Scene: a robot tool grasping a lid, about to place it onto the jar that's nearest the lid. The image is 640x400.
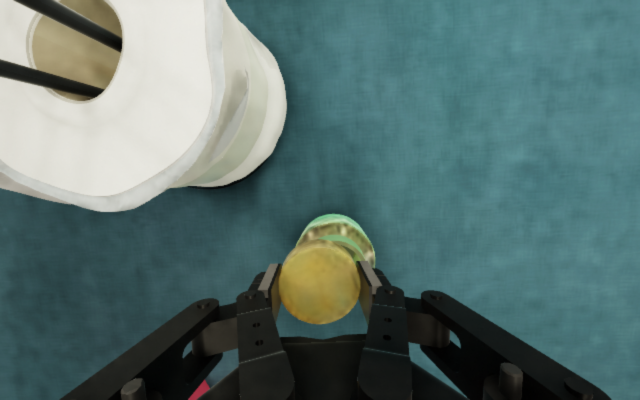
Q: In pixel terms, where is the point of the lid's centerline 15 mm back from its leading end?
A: [319, 287]
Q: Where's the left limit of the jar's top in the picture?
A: [301, 271]
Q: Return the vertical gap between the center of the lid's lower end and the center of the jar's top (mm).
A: 3.1 mm
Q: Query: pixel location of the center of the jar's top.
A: [334, 272]
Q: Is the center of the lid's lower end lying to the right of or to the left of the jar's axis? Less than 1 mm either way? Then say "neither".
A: Left
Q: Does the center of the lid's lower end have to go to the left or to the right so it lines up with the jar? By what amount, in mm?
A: Right, 9.5 mm
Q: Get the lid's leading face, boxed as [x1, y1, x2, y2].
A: [281, 239, 356, 310]
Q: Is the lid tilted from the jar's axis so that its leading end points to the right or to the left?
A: Left
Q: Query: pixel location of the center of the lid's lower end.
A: [319, 275]
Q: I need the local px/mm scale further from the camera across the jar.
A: 1.5
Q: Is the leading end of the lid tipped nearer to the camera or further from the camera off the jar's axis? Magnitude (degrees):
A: 0°
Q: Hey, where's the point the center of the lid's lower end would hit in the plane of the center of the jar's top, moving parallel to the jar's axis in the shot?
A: [319, 273]
